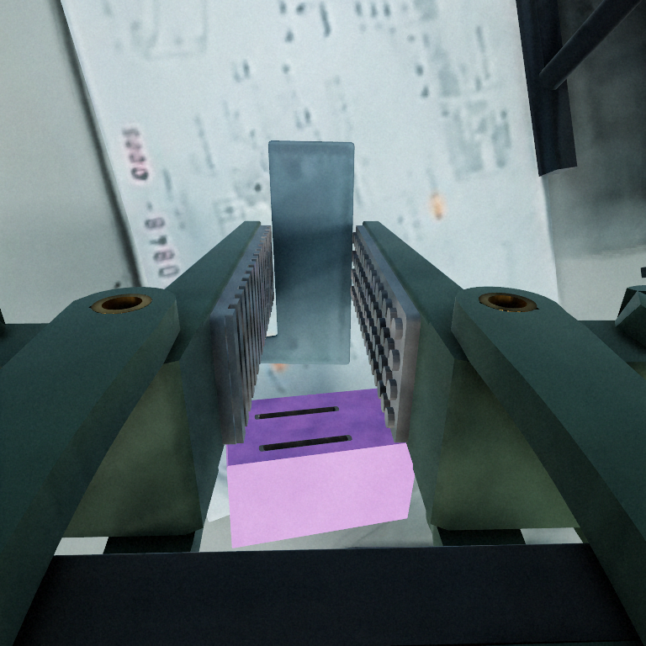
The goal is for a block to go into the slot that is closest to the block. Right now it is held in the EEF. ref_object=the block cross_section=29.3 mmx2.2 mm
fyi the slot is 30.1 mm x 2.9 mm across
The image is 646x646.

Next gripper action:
Tilt the block's rear end 4° toward the viewer, pivoting on its leading end. Twist it 13° anticlockwise, as seen from its rear end. Move the block 1.6 mm to the right and 1.6 mm away from the viewer. Then guide it straight in.
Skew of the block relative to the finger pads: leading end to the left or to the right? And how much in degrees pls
2° left
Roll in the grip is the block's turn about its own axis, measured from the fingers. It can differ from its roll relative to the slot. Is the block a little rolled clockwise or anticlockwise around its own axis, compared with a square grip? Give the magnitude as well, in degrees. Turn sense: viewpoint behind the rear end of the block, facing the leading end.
1° clockwise
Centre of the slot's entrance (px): (306, 442)
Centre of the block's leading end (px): (304, 364)
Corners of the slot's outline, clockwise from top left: (263, 445), (346, 435), (348, 440), (263, 451)
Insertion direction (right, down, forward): [-0.04, 0.91, 0.41]
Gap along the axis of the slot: 32.7 mm
